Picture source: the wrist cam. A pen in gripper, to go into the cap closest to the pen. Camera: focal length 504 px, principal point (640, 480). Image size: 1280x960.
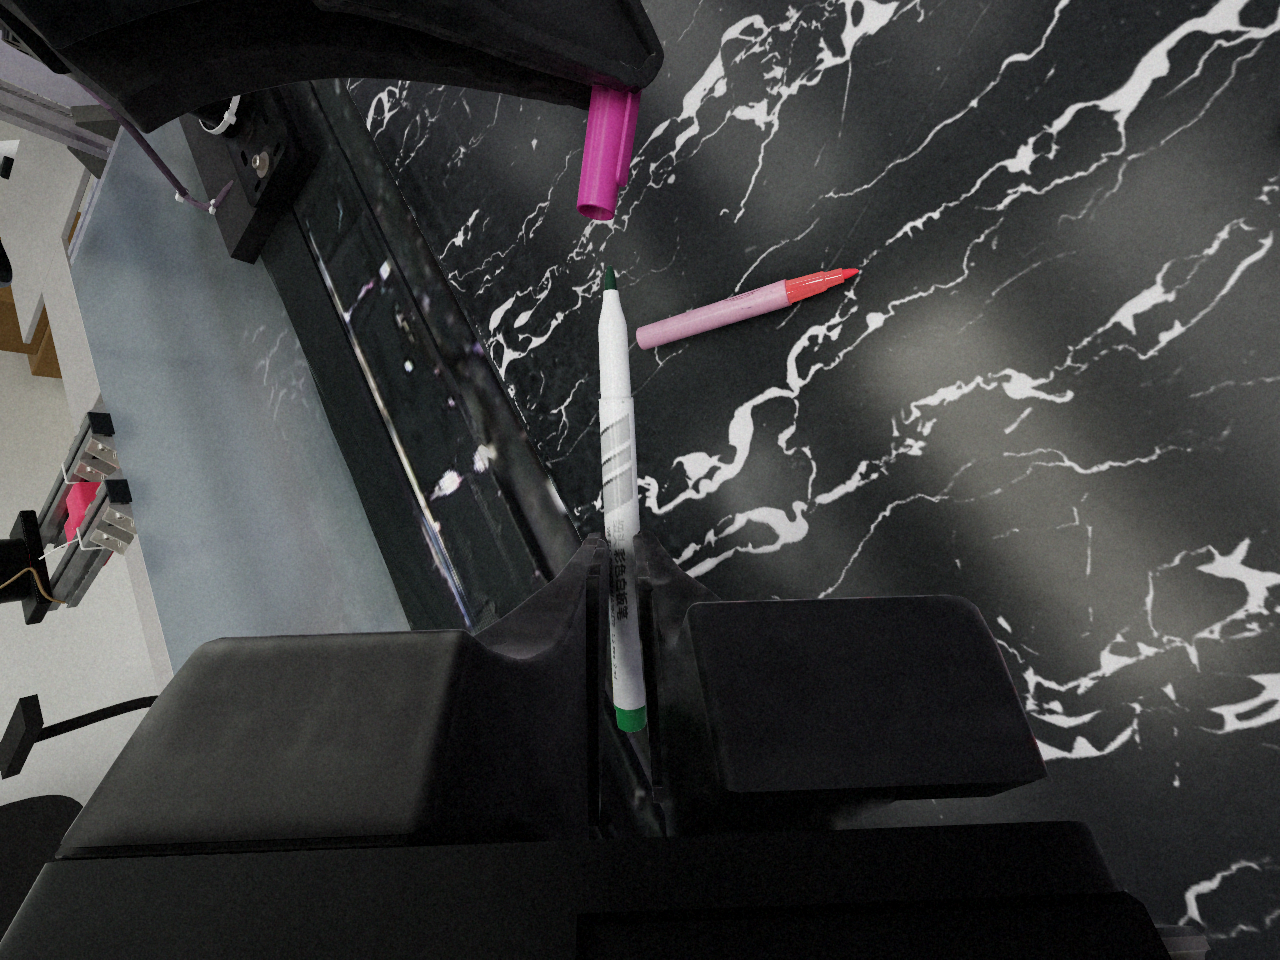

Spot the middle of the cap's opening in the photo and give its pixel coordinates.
(595, 212)
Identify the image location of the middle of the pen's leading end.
(609, 265)
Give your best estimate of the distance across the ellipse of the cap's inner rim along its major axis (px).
33
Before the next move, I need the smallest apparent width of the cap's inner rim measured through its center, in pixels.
12
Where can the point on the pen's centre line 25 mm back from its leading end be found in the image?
(614, 358)
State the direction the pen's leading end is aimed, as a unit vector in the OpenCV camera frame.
[-0.04, -0.99, -0.13]
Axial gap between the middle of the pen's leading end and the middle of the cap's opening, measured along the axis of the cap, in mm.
15 mm
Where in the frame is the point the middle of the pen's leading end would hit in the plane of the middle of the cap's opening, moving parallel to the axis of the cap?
(618, 209)
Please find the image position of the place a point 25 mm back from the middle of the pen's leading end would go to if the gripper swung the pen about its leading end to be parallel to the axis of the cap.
(595, 357)
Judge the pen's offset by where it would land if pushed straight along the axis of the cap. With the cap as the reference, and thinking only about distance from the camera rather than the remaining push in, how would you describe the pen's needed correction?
Further from the camera
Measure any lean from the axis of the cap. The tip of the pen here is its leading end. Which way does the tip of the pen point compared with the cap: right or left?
Left
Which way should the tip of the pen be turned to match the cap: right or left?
Right
